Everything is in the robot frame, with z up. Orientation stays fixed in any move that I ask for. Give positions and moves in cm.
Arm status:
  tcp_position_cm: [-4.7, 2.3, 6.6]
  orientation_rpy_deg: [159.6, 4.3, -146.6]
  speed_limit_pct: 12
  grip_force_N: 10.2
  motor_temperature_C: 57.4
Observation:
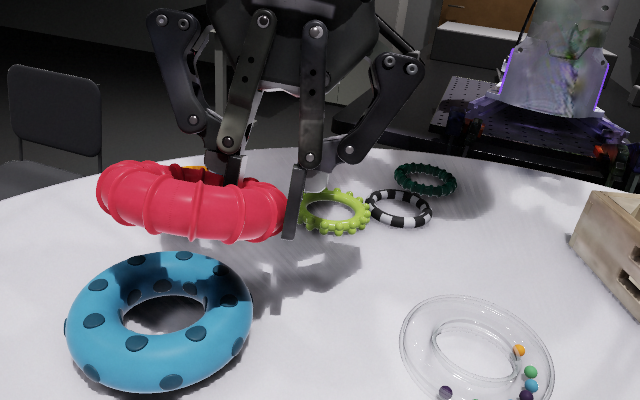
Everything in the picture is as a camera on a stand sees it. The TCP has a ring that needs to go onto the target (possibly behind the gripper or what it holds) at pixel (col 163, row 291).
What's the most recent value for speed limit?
12%
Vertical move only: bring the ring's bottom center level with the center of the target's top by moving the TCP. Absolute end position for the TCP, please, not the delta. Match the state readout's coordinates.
[-4.7, 2.3, 3.1]
